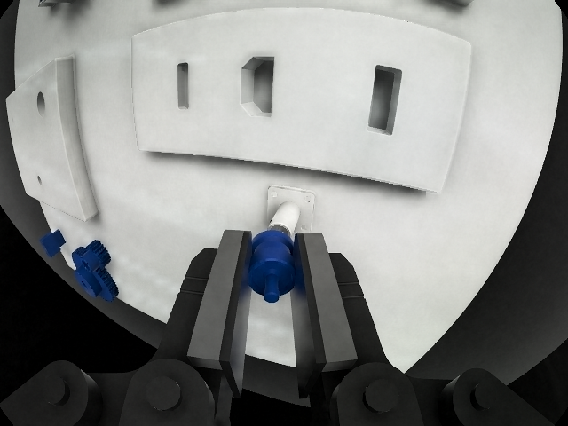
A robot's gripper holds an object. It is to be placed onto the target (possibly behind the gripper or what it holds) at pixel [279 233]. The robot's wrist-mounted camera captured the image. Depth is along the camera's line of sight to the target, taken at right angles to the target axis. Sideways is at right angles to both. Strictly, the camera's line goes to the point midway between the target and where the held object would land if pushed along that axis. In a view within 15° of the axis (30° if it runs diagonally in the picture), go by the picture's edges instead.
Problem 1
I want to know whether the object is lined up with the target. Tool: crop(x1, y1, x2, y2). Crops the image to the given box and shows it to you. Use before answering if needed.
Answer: crop(190, 180, 330, 320)
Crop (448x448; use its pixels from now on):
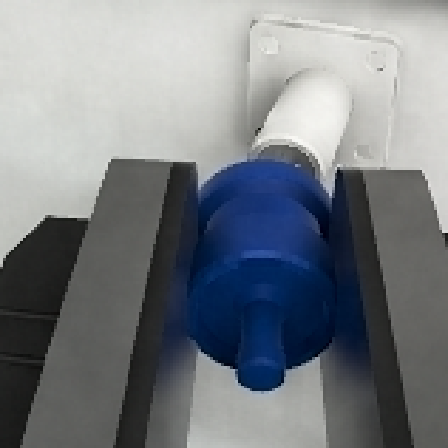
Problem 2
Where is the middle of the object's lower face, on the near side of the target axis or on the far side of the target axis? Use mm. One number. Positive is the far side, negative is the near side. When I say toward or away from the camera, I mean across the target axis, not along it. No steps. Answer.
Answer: 2.1
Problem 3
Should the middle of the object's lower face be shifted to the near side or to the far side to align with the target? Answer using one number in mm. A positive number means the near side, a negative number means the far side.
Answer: 2.1
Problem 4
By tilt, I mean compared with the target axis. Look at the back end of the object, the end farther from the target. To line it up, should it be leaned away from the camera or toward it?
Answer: Away
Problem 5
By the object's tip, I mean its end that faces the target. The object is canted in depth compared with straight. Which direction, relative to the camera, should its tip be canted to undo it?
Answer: Toward the camera
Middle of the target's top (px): (284, 170)
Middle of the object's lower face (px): (263, 221)
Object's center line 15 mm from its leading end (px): (261, 321)
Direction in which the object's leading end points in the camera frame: [-0.03, -0.40, 0.92]
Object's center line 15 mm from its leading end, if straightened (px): (212, 331)
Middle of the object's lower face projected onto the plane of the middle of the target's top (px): (279, 186)
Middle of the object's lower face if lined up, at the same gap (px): (268, 205)
